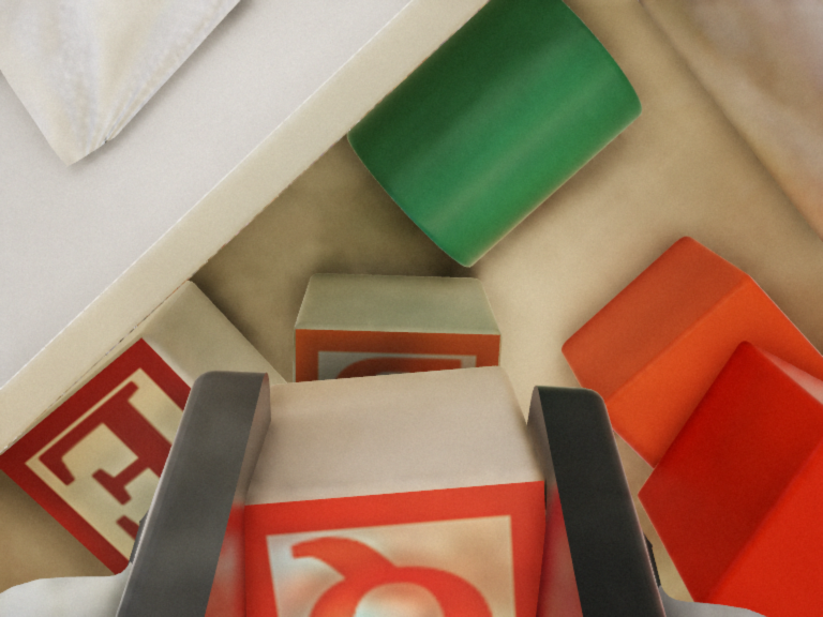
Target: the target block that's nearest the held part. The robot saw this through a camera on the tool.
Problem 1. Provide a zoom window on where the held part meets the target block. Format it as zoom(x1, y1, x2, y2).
zoom(220, 127, 710, 617)
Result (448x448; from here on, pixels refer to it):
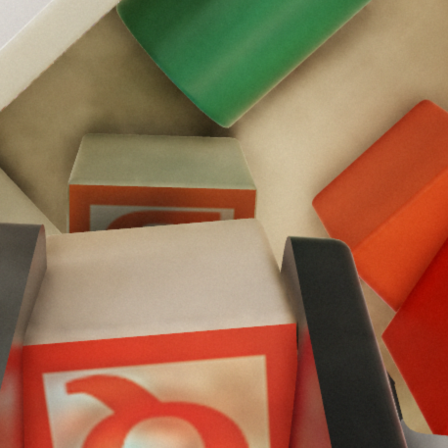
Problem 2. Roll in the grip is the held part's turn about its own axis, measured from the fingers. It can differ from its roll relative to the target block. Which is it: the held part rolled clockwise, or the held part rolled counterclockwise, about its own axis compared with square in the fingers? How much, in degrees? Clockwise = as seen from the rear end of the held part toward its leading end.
7 degrees counterclockwise
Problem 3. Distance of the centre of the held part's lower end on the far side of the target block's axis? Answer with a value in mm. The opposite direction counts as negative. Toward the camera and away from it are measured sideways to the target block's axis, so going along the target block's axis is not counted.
0
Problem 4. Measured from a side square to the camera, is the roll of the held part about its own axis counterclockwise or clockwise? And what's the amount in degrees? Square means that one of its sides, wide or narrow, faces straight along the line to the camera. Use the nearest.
4 degrees counterclockwise
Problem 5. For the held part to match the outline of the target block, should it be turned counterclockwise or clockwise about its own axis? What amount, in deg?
7 degrees clockwise
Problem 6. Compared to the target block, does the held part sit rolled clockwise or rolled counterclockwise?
counterclockwise
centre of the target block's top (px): x=160, y=272
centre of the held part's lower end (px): x=161, y=324
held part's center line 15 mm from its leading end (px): x=162, y=383
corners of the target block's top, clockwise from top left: x=65, y=181, x=259, y=186, x=247, y=357, x=66, y=354
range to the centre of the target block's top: 12.9 cm
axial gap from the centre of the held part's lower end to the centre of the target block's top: 16 mm
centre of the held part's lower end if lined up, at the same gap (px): x=160, y=322
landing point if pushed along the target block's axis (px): x=160, y=274
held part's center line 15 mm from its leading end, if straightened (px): x=162, y=384
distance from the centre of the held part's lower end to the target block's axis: 0 mm
